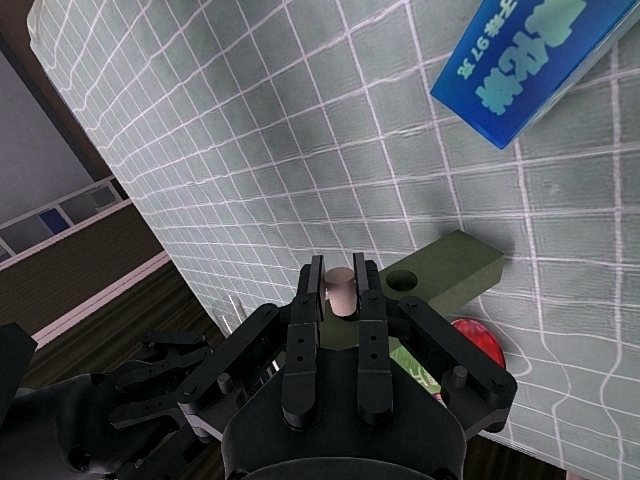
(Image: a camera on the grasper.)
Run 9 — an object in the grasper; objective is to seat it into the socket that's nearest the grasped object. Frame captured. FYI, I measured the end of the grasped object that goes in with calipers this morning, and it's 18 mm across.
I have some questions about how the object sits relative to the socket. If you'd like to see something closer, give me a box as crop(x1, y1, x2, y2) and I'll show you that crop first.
crop(310, 260, 410, 360)
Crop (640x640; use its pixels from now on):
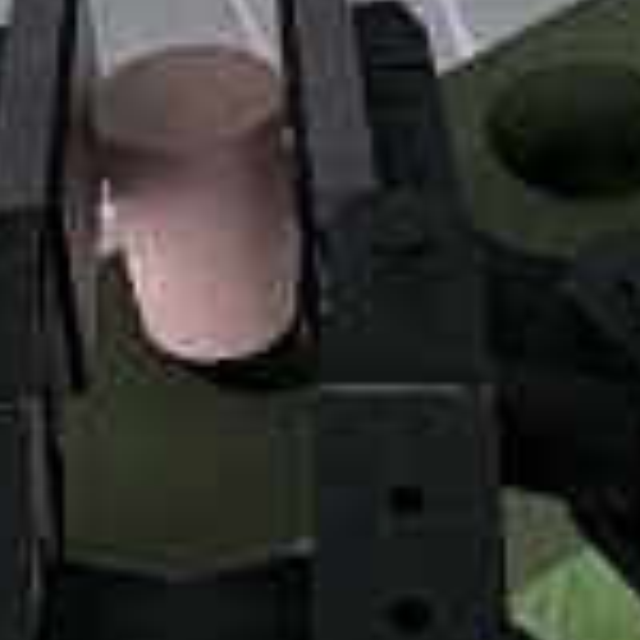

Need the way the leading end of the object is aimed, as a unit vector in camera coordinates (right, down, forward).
[0.16, 0.89, 0.44]

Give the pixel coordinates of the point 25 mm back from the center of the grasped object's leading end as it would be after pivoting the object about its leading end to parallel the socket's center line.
[191, 136]

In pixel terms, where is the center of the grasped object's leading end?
[220, 312]

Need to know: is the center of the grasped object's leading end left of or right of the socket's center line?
Left

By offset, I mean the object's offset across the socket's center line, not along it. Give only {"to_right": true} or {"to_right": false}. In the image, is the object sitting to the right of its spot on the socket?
{"to_right": false}

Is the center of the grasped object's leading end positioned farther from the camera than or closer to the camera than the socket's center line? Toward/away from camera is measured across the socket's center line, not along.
Closer

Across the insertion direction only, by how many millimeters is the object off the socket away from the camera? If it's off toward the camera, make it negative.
-3 mm

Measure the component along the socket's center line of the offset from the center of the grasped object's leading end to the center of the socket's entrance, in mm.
4 mm

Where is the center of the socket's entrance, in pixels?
[266, 310]

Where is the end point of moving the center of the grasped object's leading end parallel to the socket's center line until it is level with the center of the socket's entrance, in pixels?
[224, 338]

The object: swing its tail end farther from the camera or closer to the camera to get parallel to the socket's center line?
Closer

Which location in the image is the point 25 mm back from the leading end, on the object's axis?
[187, 109]

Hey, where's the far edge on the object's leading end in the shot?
[213, 265]
